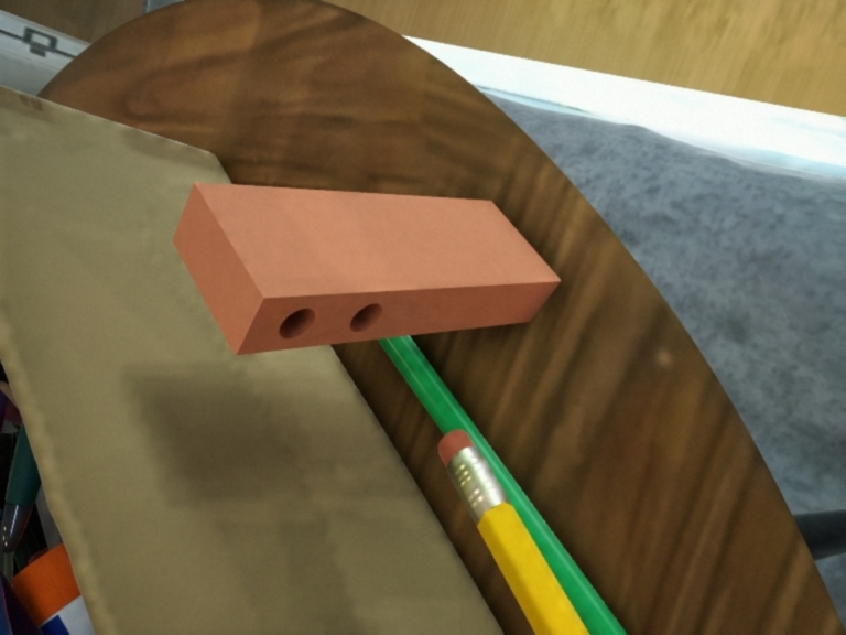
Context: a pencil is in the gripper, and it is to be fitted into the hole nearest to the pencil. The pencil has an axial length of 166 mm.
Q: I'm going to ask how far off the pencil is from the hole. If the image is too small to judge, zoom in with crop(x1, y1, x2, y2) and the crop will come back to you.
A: crop(250, 200, 600, 550)
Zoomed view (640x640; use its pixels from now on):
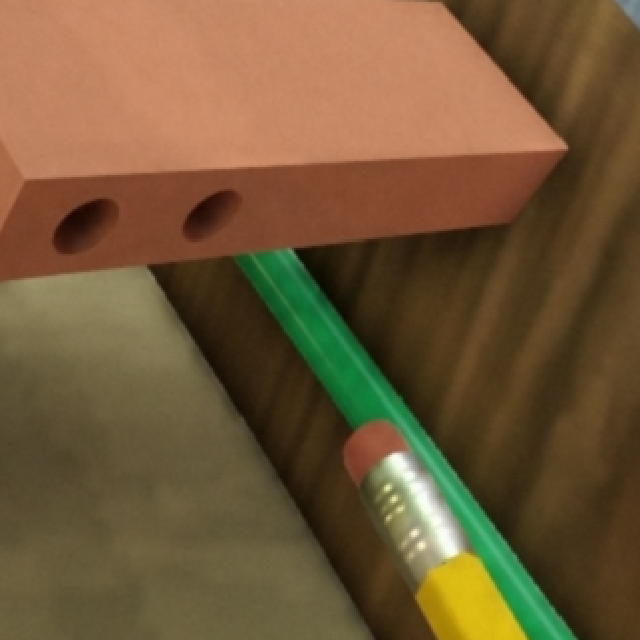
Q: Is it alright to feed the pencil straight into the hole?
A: Not yet. Swing the pencil's tail end 4° to the right and 15° further from the camera, pivoting on its leading end. Then slide it straight in.
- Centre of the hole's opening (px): (212, 216)
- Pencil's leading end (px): (366, 438)
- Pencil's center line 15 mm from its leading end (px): (431, 550)
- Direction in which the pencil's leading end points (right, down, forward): [-0.39, -0.61, 0.68]
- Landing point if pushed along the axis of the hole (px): (214, 214)
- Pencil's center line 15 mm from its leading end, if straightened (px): (448, 557)
